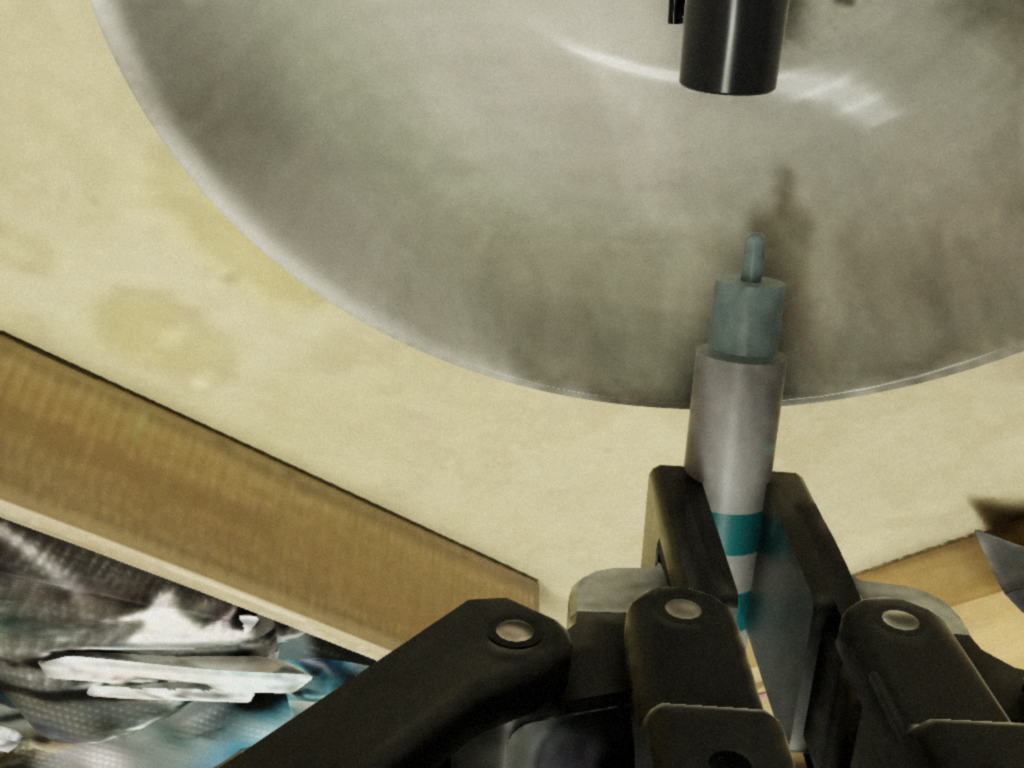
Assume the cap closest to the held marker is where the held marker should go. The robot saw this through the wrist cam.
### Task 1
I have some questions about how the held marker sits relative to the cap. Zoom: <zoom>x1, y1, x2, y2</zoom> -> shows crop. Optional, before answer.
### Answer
<zoom>544, 0, 1024, 480</zoom>
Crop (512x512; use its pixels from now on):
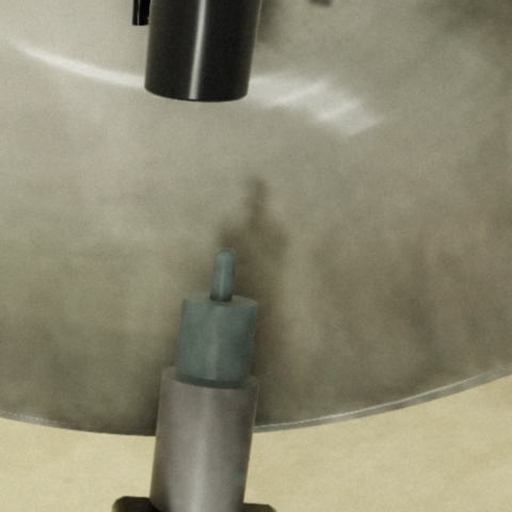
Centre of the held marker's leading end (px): (226, 247)
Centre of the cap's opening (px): (195, 91)
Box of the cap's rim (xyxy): [150, 83, 240, 101]
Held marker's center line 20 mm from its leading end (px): (208, 401)
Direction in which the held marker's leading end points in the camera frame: [0.06, -0.96, -0.27]
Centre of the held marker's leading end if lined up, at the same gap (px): (178, 240)
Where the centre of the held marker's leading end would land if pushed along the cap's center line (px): (246, 96)
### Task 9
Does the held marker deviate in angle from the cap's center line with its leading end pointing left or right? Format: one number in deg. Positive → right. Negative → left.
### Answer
0
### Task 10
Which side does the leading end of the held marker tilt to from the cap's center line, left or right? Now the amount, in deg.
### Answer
0 deg
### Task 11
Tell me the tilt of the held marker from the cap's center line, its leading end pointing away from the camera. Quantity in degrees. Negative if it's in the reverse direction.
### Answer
10
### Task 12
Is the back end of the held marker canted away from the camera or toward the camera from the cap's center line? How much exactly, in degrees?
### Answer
Toward, 10 deg
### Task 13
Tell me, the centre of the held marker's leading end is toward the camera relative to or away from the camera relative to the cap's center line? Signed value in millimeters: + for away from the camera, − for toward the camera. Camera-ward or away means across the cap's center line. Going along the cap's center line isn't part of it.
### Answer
-0.8
